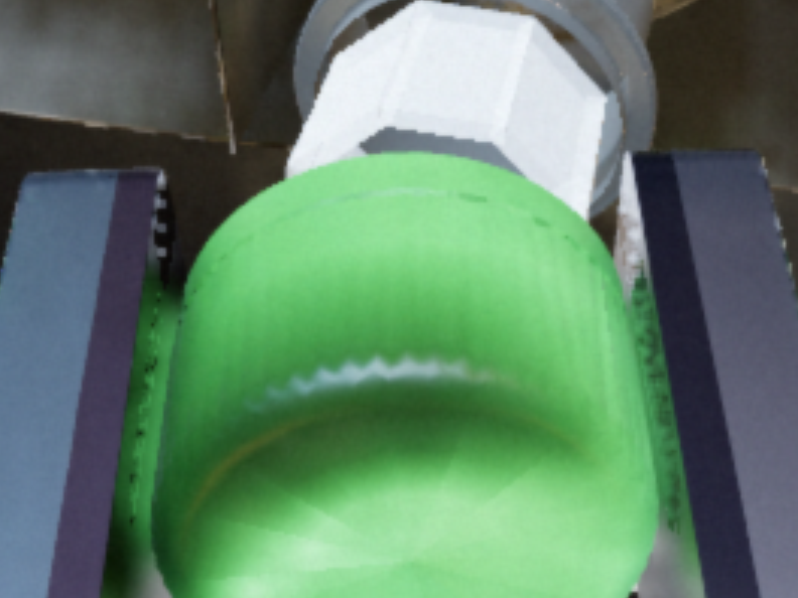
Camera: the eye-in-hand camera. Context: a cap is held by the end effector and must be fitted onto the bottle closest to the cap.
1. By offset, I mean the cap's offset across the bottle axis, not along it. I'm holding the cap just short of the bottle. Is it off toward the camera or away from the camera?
It's off toward the camera.
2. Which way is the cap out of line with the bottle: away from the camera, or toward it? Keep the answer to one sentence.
It is out of line toward the camera.
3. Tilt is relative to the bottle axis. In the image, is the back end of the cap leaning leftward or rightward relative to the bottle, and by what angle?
Rightward, 12°
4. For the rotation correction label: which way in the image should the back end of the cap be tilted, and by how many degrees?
Left, 12°
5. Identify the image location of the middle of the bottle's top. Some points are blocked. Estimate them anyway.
(432, 237)
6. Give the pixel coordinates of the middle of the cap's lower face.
(406, 327)
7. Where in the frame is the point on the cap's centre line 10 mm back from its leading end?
(408, 455)
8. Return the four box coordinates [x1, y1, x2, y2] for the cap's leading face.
[180, 150, 623, 478]
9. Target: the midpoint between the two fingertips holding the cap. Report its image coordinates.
(403, 270)
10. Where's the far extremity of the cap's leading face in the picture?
(362, 476)
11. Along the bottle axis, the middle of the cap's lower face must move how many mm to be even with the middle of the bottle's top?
10 mm
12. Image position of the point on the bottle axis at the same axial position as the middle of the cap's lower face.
(398, 346)
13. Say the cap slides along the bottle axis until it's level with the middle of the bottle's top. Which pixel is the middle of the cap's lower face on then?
(439, 219)
